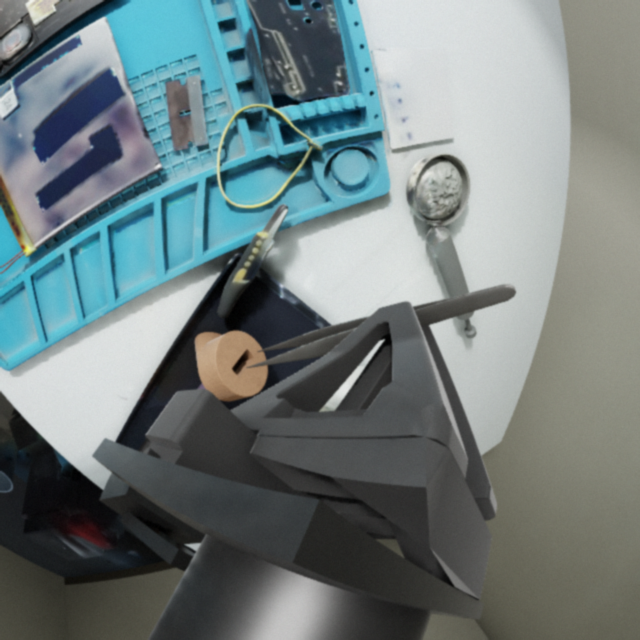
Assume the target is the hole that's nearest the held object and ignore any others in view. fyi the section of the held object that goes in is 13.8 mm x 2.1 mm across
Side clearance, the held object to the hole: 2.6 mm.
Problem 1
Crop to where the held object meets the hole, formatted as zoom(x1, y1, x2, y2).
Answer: zoom(210, 300, 330, 420)
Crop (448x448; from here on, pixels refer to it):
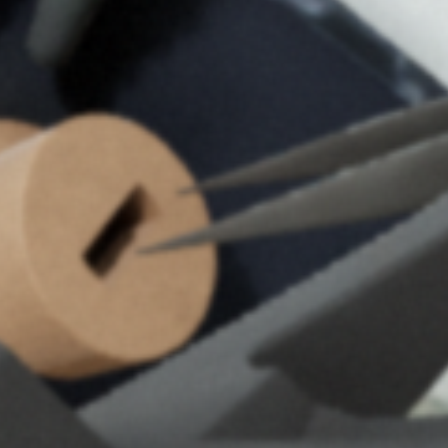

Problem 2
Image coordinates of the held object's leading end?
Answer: [157, 222]

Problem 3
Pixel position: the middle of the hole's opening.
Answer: [124, 235]

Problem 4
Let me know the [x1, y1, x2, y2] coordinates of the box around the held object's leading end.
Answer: [133, 190, 179, 256]

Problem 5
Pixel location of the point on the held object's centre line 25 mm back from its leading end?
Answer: [279, 192]

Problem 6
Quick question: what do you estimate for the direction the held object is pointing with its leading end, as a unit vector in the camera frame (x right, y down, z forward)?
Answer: [-0.80, 0.24, 0.56]

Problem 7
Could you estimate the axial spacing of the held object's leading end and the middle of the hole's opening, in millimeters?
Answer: 12.0

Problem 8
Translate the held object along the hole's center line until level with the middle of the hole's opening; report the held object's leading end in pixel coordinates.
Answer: [107, 240]

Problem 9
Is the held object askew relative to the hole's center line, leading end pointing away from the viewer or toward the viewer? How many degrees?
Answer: 1° away

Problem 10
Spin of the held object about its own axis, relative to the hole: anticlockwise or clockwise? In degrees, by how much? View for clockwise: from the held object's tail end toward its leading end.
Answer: 3° anticlockwise

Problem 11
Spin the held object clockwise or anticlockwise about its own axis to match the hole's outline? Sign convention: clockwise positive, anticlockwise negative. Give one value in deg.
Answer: 3

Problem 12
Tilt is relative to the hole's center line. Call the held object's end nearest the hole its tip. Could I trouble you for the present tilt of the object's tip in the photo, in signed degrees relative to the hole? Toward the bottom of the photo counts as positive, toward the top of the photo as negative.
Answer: -4°

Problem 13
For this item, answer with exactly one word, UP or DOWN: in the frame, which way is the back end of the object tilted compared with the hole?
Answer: DOWN

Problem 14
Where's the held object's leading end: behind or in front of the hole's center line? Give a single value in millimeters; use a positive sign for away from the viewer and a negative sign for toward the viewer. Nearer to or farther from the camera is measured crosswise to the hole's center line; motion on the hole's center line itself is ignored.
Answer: -3.8

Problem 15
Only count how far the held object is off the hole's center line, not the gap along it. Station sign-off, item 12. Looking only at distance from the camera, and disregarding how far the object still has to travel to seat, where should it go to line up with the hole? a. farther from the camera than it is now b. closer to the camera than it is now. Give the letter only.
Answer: a

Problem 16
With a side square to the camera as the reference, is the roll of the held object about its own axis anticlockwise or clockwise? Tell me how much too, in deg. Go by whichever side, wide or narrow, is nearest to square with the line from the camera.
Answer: 32° anticlockwise
